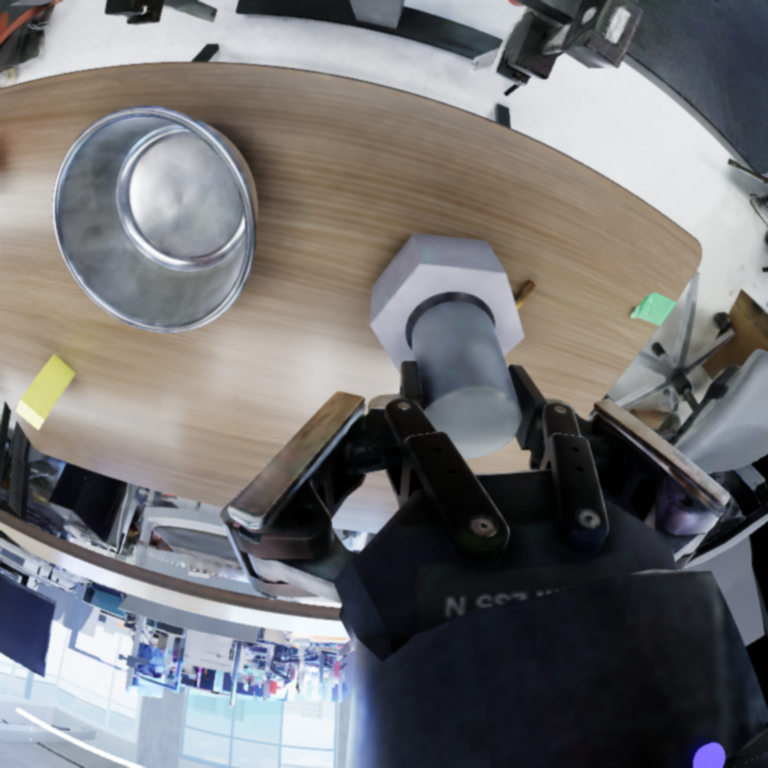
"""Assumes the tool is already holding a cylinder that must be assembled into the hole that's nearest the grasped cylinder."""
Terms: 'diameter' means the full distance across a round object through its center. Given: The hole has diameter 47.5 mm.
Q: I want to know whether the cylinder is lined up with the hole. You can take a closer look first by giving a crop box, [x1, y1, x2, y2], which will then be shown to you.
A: [330, 210, 570, 450]
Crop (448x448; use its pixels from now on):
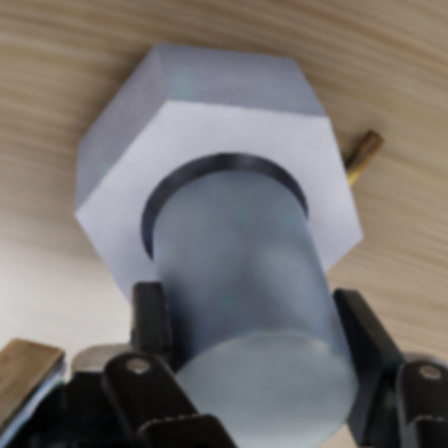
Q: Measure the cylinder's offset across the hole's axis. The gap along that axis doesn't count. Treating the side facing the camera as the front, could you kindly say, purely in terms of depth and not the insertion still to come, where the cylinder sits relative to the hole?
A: Behind it
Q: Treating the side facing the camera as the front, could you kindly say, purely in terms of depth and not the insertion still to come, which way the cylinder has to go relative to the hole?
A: Toward the front
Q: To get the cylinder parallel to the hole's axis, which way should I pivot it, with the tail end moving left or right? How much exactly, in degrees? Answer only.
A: 1 degree right
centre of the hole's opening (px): (225, 226)
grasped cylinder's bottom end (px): (230, 236)
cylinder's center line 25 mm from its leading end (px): (241, 294)
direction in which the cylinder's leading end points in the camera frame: [0.03, -0.68, 0.73]
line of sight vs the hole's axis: 37 degrees
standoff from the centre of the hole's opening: 1.8 mm
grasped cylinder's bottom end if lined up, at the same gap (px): (226, 230)
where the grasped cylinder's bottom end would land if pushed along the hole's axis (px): (229, 232)
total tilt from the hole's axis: 2 degrees
